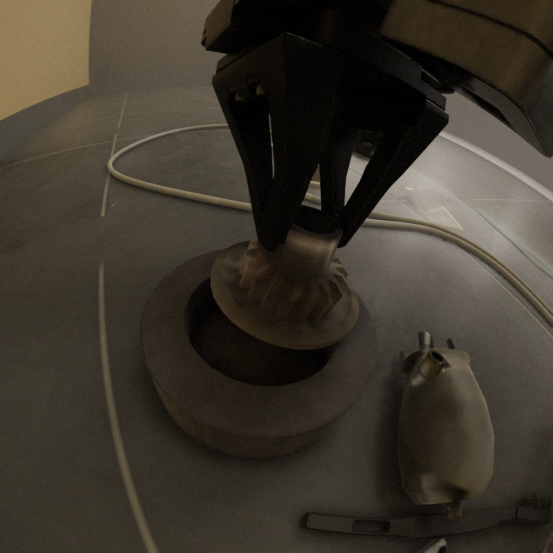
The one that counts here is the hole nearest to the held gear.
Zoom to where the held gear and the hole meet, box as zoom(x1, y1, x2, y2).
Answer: zoom(80, 130, 420, 470)
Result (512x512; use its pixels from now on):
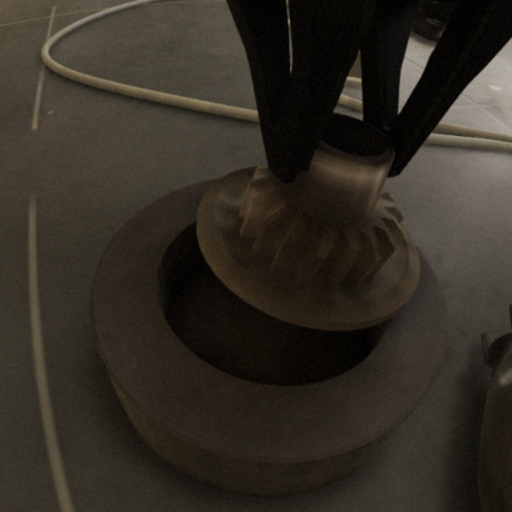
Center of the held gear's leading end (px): (308, 242)
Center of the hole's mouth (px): (274, 280)
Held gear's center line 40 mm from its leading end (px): (341, 146)
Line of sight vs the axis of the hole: 41.2°
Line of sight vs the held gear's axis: 50.0°
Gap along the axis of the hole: 9.9 mm
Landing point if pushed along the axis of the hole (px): (304, 261)
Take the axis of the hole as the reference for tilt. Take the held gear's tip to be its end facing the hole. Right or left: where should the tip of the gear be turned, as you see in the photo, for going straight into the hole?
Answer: right
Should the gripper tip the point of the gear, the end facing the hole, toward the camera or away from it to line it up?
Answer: Away from it
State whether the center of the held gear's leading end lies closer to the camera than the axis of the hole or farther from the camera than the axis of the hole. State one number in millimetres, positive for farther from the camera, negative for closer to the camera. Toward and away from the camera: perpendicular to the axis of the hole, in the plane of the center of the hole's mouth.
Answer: 12.3
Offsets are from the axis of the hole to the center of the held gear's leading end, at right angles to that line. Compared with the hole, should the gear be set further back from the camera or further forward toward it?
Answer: Further forward
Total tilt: 6.2°
